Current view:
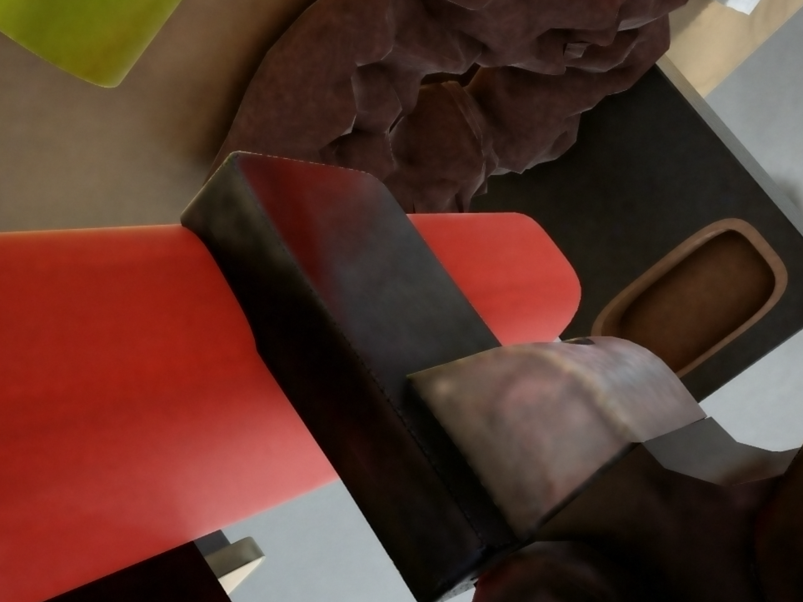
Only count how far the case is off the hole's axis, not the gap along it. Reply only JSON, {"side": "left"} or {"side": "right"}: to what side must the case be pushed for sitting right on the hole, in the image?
{"side": "right"}

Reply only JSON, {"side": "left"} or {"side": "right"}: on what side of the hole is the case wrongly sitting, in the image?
{"side": "left"}

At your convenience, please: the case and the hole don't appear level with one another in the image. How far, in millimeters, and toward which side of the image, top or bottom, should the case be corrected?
Toward the bottom, 4.1 mm
